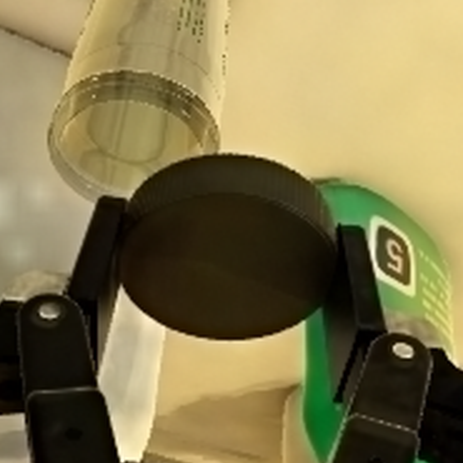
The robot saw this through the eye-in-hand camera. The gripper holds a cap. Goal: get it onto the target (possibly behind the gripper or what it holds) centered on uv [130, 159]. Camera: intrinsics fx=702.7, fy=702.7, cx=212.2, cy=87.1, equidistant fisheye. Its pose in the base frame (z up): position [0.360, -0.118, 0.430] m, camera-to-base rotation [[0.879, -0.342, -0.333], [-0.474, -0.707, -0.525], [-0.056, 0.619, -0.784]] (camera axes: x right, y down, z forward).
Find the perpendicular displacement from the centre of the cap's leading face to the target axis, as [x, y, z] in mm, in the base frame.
[-22.3, 14.6, 0.0]

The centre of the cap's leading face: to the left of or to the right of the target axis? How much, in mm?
26.7 mm right

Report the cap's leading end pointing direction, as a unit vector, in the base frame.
[-0.06, -0.08, -1.00]

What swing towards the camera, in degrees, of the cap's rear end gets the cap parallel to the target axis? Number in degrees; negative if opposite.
-6

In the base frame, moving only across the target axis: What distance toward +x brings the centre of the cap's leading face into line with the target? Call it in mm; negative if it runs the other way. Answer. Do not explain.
-22.3

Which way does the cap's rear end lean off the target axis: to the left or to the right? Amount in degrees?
0 degrees
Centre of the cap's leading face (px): (228, 236)
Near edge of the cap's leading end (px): (244, 153)
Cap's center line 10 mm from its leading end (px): (227, 266)
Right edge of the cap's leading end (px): (332, 247)
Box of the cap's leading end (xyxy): [121, 152, 335, 303]
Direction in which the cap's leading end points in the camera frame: [0.04, -0.54, 0.84]
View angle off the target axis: 45 degrees
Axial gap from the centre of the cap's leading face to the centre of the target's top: 22.8 mm
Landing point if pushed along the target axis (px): (231, 169)
